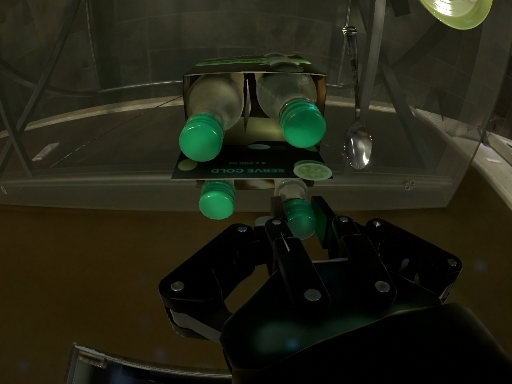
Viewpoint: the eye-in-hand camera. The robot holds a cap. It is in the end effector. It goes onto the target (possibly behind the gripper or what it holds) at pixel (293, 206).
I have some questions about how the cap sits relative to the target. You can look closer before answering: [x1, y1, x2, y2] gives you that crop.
[230, 160, 330, 260]
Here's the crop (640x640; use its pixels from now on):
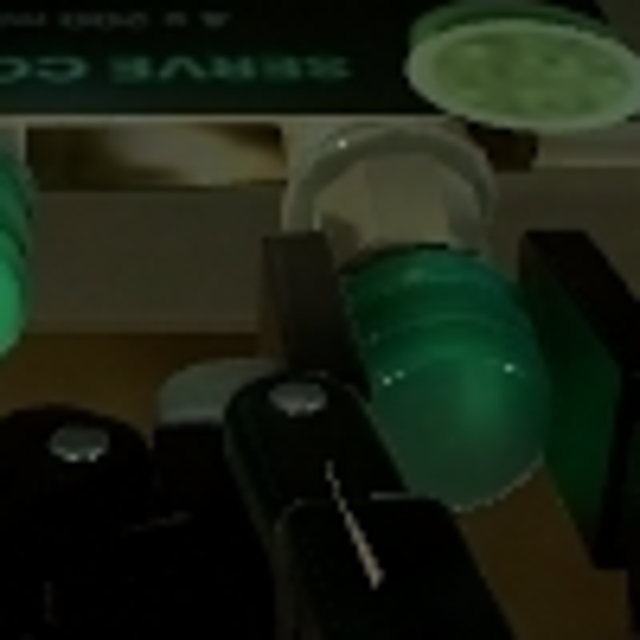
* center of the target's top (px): (408, 298)
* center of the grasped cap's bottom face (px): (418, 335)
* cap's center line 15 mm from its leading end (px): (440, 429)
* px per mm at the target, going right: 8.9
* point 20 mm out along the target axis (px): (437, 432)
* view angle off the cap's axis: 43°
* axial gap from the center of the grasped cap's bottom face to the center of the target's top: 1.8 mm
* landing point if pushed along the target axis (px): (416, 324)

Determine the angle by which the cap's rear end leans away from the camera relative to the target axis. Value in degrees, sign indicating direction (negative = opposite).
-3

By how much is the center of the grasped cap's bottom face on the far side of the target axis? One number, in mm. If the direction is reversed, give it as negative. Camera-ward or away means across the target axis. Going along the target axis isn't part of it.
+4.4

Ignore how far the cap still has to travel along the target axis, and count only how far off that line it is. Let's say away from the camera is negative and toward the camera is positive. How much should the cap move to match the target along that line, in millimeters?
+4.4 mm
